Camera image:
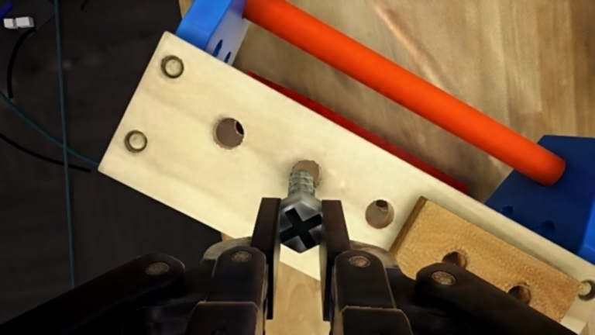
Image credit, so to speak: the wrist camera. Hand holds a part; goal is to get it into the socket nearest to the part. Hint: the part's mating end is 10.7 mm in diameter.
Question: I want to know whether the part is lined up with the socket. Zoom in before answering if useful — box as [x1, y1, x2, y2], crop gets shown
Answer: [250, 110, 350, 210]
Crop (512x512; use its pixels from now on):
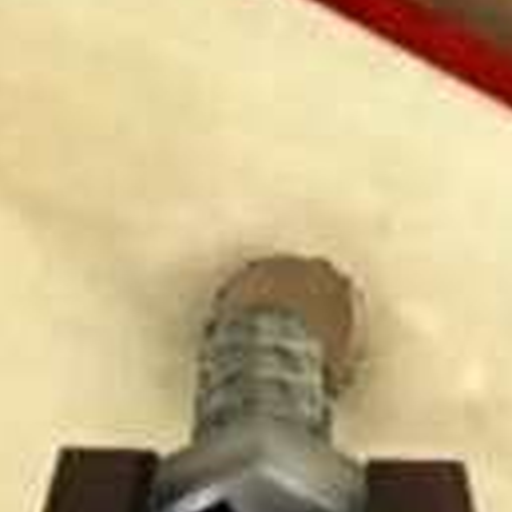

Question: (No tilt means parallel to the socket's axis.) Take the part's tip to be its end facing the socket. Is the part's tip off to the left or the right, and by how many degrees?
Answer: The right, 4°

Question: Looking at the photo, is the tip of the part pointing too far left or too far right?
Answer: It's pointing too far right.

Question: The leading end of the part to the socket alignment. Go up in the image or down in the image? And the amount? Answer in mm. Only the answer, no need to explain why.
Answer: 0.0 mm

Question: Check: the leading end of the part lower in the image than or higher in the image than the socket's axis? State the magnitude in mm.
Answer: 0.0 mm

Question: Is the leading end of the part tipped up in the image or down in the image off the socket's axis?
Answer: up

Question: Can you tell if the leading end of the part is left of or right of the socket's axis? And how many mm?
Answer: left, 2.4 mm

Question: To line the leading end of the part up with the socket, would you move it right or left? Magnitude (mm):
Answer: right, 2.4 mm

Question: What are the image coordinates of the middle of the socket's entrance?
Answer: (288, 332)

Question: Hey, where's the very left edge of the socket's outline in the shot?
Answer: (210, 333)

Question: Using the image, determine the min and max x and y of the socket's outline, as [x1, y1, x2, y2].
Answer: [211, 256, 364, 408]

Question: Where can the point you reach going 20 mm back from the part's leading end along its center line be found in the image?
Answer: (262, 423)

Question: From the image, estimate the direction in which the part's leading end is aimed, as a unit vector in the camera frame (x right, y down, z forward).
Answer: [0.02, -0.32, 0.95]

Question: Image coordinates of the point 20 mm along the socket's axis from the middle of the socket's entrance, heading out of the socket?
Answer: (307, 369)

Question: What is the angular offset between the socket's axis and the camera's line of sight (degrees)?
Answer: 10°

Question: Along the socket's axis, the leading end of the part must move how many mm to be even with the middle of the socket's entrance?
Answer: Unclear from nearly end-on: about 0 to 13 mm. A look from the side would settle it.

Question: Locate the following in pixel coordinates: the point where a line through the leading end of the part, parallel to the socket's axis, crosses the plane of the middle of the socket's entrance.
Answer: (261, 333)
